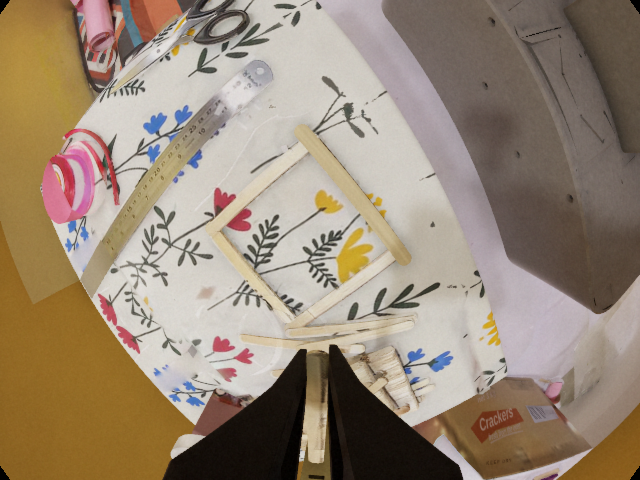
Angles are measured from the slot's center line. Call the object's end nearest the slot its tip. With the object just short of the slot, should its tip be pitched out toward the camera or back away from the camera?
Out toward the camera

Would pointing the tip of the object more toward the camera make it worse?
No

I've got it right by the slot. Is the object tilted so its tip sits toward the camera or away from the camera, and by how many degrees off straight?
Tip away from the camera, 9°

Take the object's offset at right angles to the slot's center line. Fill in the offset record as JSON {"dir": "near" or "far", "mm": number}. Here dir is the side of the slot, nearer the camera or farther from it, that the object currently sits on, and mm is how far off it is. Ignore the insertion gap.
{"dir": "far", "mm": 3}
